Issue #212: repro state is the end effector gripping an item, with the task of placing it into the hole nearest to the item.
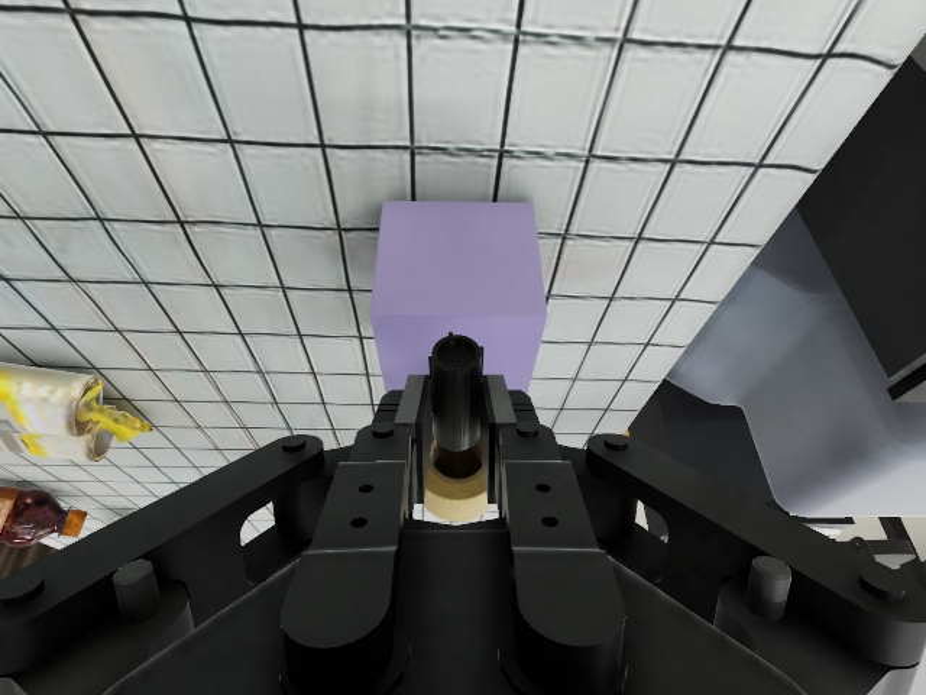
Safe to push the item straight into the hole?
No. Swing the item's rear end 5° towards the camera, pivoting on its leading end. Shift the item 3 mm away from the camera. Then guide it straight in.
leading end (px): x=456, y=430
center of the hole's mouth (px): x=458, y=451
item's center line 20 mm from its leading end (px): x=456, y=397
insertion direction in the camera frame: [-0.01, 0.56, 0.83]
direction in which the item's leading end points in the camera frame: [-0.01, 0.63, 0.78]
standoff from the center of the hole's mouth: 25 mm
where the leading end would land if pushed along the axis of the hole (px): x=456, y=459
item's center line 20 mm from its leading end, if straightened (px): x=456, y=402
